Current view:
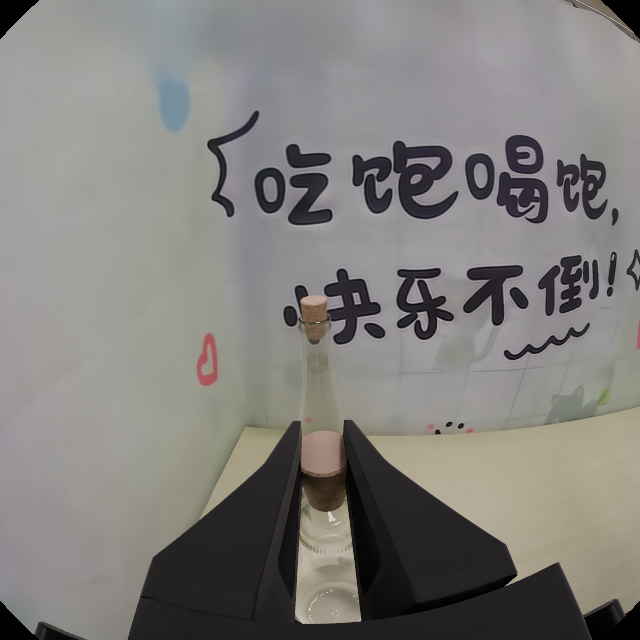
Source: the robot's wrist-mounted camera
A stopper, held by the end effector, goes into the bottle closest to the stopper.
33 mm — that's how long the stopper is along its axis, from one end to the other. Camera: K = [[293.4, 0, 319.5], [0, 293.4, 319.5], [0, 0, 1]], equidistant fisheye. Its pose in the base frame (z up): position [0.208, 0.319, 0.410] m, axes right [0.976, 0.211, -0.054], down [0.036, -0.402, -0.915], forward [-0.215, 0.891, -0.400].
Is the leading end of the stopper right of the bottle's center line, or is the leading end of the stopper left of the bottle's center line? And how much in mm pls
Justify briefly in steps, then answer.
Bottom at [326, 497], bottle at [328, 514]
Gap along the axis ≈ 2.6 mm
Pushed straight in, it lands at [326, 499]
Its miss has a component of 0.6 px left
Scale that way ≈ 2.28 px/mm
Offset = 0.6 / 2.28 = 0.3 mm
So: Left, 0.3 mm
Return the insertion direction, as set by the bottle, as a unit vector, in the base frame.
[0.00, 0.00, -1.00]
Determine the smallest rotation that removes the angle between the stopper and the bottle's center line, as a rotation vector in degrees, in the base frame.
[-1, 0, 0]
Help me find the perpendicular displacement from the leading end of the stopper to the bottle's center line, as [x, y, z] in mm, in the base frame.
[2.3, -7.6, 0.0]
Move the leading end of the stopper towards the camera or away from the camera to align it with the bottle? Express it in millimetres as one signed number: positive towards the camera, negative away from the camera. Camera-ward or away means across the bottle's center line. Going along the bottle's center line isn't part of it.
7.9
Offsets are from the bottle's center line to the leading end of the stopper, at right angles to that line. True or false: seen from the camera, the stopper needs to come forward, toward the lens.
True
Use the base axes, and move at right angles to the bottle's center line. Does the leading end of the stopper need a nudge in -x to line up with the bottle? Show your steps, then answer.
Move right ≈ 0.3 mm, along [0.97, 0.26, 0.00]
Move away from the camera ≈ -7.9 mm, along [-0.26, 0.97, 0.00]
x: 0.3 × 0.97 + -7.9 × -0.26 = 2.3 mm
So: No
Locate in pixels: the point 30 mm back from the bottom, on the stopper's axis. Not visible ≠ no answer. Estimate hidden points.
[323, 456]
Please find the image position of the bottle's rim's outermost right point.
[354, 512]
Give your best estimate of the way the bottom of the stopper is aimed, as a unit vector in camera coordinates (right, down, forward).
[0.05, 0.91, 0.41]
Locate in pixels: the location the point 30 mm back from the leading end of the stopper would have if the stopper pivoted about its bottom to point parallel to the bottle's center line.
[323, 456]
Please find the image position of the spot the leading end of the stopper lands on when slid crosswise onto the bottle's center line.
[328, 511]
